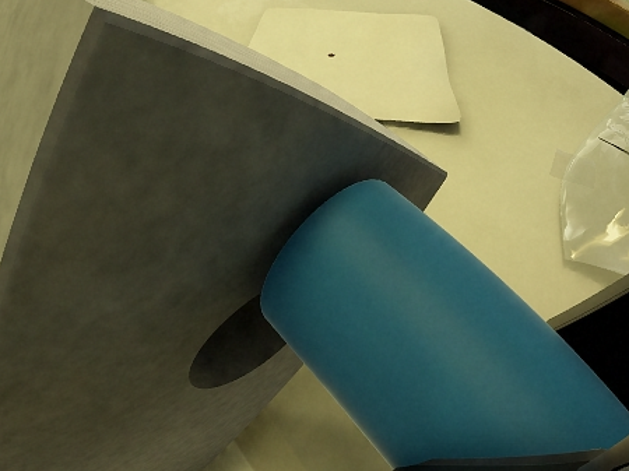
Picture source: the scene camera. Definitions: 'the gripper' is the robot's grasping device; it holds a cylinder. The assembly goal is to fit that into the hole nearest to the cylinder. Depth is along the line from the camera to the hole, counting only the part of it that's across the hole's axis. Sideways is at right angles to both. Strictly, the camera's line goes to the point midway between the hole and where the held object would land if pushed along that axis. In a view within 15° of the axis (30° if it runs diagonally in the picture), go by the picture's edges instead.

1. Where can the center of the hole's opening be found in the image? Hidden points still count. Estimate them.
(258, 336)

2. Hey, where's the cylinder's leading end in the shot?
(329, 254)

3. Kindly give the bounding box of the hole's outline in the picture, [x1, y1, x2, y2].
[188, 274, 321, 388]

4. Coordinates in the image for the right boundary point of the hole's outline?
(319, 280)

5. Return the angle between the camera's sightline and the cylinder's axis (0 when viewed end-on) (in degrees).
66

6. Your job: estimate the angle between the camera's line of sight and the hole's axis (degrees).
70

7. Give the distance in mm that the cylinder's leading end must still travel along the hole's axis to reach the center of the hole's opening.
2.2 mm

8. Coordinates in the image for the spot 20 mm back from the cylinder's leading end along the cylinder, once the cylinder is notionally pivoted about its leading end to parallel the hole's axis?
(418, 344)

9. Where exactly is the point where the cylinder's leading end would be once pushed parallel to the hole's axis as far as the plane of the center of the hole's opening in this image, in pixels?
(321, 245)

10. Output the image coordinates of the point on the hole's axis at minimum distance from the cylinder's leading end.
(265, 344)

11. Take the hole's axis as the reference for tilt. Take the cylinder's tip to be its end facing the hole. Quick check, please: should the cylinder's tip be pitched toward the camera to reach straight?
Yes

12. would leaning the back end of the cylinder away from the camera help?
yes

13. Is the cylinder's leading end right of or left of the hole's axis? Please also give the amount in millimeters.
18.3 mm right

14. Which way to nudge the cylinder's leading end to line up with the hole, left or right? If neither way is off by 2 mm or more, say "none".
Left

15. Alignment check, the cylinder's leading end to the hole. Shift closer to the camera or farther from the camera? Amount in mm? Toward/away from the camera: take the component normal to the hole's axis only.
10.9 mm farther

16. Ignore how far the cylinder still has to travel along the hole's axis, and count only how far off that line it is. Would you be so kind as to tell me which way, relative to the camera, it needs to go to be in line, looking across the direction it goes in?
Away from the camera
